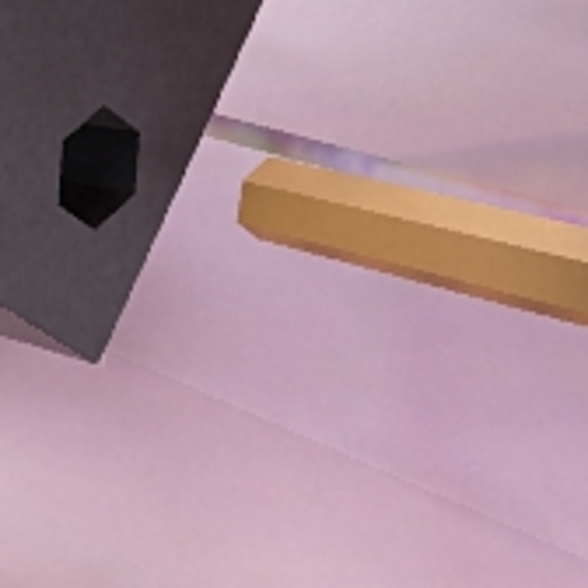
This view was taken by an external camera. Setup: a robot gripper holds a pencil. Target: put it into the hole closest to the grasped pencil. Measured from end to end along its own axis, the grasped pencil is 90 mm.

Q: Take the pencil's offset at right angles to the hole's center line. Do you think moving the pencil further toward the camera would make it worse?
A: No
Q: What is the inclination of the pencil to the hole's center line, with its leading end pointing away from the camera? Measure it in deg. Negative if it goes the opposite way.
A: -3
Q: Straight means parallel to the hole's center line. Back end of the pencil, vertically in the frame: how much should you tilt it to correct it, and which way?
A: 3°, up
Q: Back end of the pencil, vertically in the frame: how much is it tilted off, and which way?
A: 3°, down
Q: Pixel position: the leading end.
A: [263, 198]
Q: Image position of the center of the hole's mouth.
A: [99, 168]
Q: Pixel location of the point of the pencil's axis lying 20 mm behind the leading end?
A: [509, 258]
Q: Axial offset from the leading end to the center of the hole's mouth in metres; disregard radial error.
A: 0.0114 m
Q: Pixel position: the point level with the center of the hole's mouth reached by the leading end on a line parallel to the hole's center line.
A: [149, 177]
